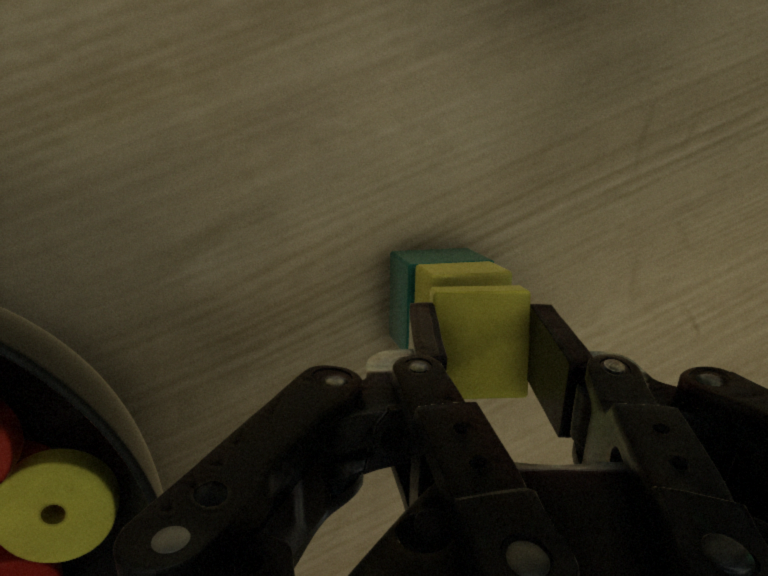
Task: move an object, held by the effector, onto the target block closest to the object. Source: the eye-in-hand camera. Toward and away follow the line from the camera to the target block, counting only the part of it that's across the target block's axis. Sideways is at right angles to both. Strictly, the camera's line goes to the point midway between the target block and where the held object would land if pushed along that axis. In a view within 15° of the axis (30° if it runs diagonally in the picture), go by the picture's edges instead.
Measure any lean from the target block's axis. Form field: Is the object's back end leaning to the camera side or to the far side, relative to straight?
The back end leans 14° to the camera side.

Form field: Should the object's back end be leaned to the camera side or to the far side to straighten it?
The back end should be leaned 14° to the far side.

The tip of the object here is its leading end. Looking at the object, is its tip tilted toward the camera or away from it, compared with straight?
away

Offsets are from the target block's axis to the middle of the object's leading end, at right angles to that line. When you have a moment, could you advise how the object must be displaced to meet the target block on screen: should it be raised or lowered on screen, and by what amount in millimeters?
Raised, 2.9 mm

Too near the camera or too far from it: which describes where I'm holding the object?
Too near the camera.

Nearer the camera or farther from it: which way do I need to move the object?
Farther from it.
